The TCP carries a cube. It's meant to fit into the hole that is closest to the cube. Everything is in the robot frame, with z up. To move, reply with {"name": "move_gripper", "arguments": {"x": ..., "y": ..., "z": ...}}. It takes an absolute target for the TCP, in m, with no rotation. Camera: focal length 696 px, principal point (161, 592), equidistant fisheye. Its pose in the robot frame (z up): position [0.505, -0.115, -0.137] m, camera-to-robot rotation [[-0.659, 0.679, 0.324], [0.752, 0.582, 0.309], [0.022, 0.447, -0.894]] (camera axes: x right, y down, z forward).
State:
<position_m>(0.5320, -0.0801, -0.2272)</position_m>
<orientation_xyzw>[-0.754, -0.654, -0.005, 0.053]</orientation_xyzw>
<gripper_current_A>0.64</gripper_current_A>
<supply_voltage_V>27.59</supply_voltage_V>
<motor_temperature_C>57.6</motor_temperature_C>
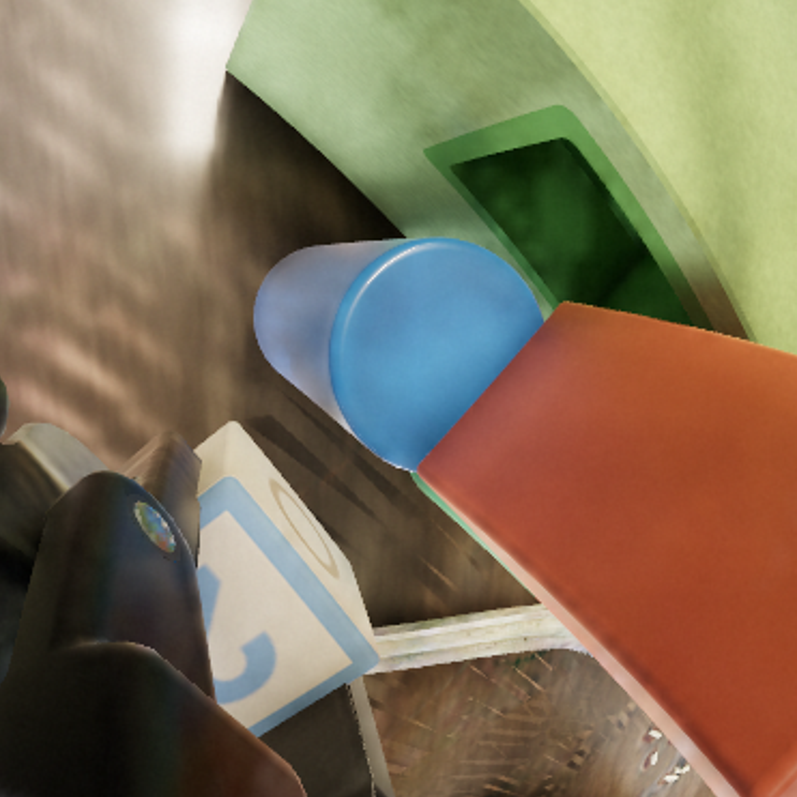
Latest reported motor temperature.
57.6 C
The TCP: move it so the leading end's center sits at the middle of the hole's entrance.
{"name": "move_gripper", "arguments": {"x": 0.4803, "y": -0.0823, "z": -0.2220}}
